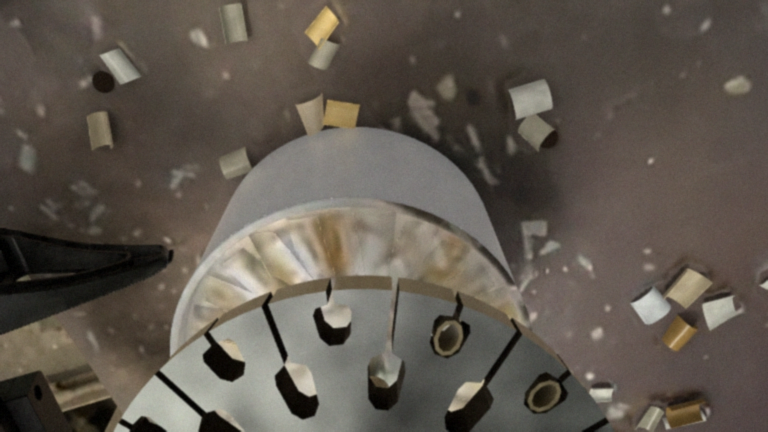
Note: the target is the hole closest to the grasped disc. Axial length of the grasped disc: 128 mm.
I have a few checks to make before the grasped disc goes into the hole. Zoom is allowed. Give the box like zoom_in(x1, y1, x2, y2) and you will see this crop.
zoom_in(270, 232, 470, 432)
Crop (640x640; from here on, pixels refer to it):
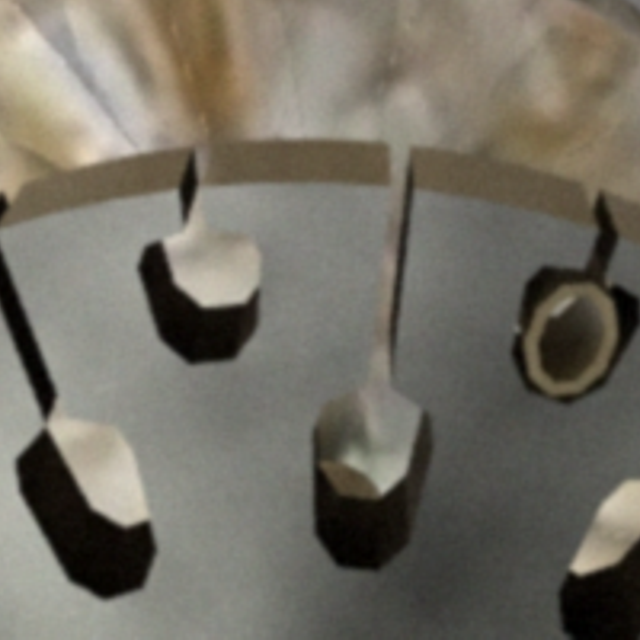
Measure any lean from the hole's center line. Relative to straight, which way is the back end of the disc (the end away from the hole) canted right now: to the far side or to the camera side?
Camera side
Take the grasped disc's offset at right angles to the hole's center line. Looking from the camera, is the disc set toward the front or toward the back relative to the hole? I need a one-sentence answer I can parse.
It is set toward the back.
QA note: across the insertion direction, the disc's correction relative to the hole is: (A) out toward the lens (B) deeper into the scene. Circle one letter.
A
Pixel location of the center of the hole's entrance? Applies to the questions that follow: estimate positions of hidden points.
(265, 420)
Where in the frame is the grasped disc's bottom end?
(328, 516)
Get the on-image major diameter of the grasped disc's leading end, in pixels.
118 px
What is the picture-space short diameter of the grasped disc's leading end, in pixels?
111 px
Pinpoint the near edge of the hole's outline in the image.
(266, 327)
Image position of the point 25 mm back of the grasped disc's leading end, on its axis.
(323, 620)
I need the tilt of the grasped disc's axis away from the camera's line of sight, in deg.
24°
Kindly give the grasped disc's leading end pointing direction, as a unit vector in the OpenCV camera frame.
[0.00, -0.15, 0.99]
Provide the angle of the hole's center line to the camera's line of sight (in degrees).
36°
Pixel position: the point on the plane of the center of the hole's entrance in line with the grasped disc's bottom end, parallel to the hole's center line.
(327, 459)
